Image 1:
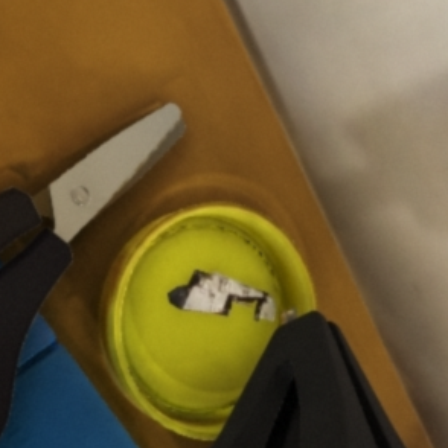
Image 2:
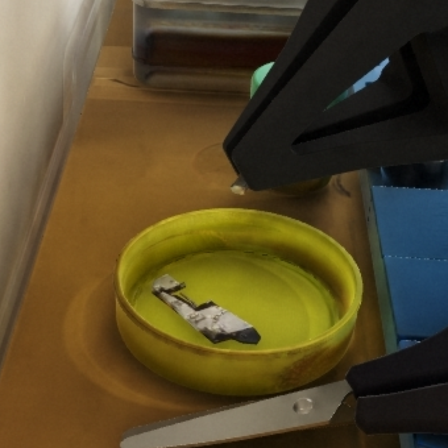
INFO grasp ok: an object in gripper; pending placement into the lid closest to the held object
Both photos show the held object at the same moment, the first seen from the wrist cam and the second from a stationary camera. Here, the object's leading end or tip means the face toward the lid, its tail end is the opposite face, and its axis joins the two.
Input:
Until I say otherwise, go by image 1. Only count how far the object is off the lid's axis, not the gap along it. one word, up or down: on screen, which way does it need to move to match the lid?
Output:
down
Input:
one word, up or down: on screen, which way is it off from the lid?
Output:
up
